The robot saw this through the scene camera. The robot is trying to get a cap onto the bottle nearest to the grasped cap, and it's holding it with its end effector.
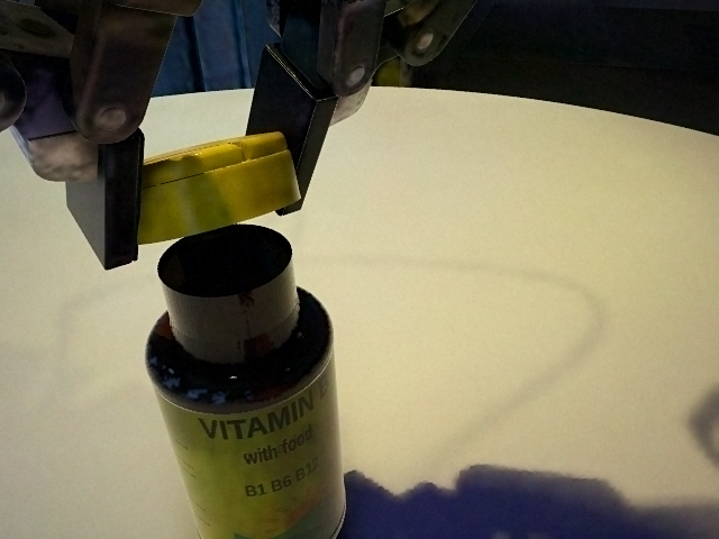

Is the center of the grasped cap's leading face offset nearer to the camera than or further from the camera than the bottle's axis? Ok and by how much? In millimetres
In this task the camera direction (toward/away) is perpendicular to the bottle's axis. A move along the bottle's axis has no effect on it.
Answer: 0 mm
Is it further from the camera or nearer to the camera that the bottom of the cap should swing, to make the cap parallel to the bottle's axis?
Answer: Further
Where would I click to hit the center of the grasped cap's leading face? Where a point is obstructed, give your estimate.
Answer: (219, 218)
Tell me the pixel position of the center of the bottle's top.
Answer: (225, 257)
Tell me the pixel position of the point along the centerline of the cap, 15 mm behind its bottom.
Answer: (199, 155)
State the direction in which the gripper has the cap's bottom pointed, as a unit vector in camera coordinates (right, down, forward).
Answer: [0.24, 0.94, 0.23]
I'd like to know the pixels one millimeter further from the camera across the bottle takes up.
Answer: 2.2
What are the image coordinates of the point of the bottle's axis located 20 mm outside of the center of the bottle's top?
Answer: (211, 182)
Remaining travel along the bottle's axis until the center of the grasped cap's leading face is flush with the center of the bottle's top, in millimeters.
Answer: 10 mm
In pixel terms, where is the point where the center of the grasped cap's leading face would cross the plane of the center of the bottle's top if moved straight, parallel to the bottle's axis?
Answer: (226, 256)
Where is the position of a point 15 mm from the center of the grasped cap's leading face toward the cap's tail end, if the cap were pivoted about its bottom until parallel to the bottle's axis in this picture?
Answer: (207, 159)
